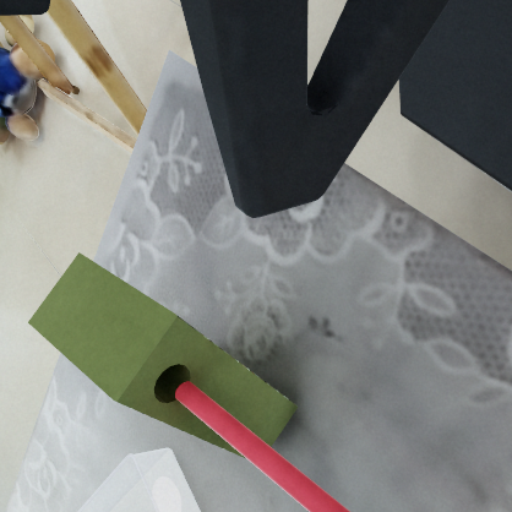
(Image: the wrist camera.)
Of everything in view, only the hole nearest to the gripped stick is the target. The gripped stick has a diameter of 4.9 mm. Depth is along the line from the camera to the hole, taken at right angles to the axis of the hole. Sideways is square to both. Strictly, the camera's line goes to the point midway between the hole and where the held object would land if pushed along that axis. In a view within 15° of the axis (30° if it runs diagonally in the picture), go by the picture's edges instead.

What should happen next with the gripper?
Swing the gripped stick's rear end 9° towards the camera, pivoting on its leading end. Shift the gripped stick 2.9 mm towards the camera. Then slide it straight in.
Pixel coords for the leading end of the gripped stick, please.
[182, 389]
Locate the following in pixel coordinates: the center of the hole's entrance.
[172, 383]
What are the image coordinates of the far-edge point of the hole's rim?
[184, 392]
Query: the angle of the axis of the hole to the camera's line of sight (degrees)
48
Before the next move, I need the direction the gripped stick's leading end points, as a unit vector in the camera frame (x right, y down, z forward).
[-0.74, -0.52, 0.43]
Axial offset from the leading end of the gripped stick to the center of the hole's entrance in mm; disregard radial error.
0.6 mm
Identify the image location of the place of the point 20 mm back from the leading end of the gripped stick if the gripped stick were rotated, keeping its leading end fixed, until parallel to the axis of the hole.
[242, 435]
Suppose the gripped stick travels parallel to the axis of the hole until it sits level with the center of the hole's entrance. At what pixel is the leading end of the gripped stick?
[180, 388]
